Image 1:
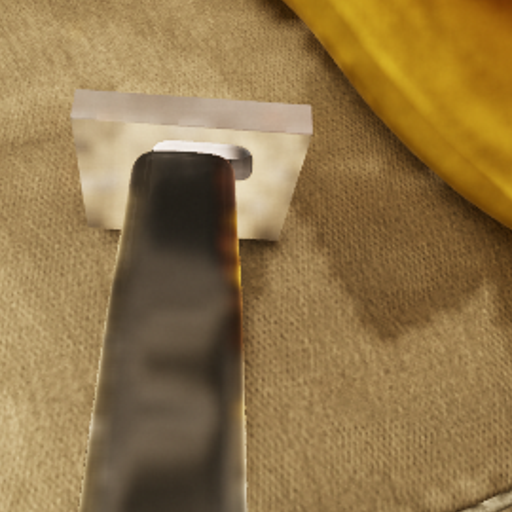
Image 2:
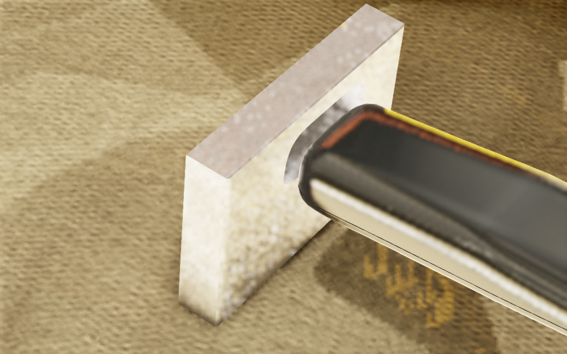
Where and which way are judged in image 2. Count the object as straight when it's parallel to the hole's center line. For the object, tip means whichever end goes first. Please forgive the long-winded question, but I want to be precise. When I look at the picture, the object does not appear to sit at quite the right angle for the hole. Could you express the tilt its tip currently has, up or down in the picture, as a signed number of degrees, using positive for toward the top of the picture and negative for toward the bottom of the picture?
-5°
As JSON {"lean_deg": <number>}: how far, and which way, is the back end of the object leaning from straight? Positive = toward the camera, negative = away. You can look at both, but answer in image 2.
{"lean_deg": 5}
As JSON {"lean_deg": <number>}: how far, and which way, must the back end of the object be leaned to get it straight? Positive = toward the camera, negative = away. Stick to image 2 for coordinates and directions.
{"lean_deg": -5}
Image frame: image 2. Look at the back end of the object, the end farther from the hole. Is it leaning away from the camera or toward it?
Toward it
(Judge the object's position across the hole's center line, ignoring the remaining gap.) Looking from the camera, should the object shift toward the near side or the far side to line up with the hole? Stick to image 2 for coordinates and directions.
Far side
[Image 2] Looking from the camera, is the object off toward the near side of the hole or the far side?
Near side
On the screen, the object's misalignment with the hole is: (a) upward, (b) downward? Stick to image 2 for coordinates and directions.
(b) downward
